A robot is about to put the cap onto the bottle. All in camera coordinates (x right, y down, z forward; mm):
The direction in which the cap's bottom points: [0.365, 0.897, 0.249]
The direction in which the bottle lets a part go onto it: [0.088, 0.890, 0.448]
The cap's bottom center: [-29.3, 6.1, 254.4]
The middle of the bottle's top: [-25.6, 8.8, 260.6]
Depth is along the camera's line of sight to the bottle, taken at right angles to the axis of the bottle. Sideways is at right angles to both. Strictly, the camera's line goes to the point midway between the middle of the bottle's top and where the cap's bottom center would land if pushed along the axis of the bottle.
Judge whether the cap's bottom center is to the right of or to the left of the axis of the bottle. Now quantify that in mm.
left, 3.9 mm
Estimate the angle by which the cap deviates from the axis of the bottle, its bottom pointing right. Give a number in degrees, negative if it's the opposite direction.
14
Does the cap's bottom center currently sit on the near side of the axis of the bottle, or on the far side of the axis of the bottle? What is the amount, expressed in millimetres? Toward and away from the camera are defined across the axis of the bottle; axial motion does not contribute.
near side, 3.8 mm
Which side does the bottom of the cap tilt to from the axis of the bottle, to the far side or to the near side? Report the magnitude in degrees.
near side, 13°
